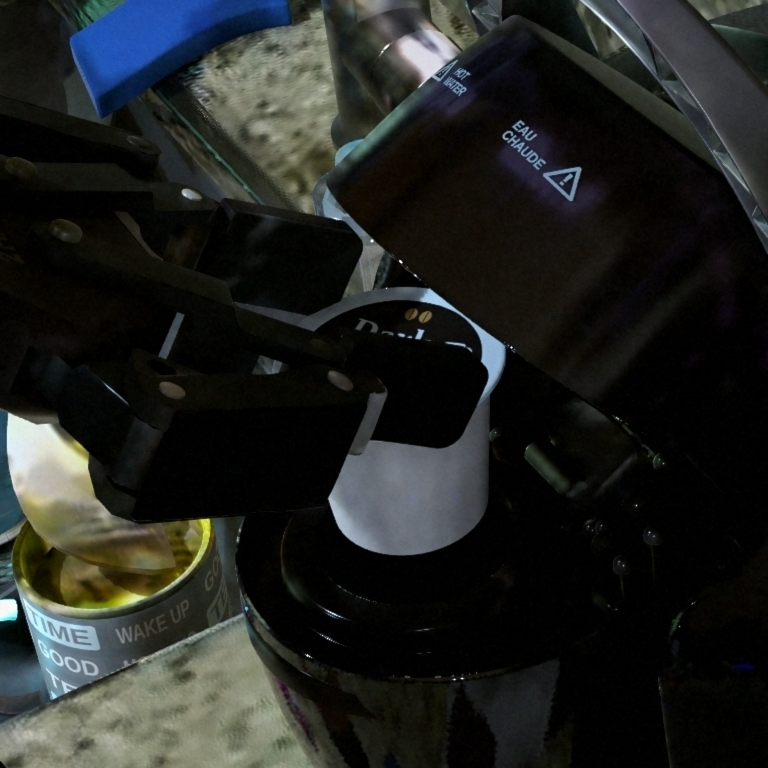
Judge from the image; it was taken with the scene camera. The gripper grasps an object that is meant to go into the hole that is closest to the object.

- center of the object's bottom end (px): (411, 501)
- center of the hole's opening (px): (416, 533)
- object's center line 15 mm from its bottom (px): (403, 453)
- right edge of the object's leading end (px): (488, 489)
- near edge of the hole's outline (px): (426, 603)
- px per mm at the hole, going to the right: 4.3
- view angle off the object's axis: 48°
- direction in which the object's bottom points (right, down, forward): [0.12, 0.76, 0.64]
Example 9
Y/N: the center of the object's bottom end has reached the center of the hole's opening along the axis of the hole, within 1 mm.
no
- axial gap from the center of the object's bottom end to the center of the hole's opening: 6.5 mm
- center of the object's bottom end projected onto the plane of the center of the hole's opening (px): (414, 522)
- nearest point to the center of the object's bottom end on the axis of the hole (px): (413, 512)
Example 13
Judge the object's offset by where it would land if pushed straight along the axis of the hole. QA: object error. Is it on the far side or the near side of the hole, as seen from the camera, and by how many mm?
Far side, 3.9 mm
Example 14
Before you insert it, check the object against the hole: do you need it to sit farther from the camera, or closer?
Closer
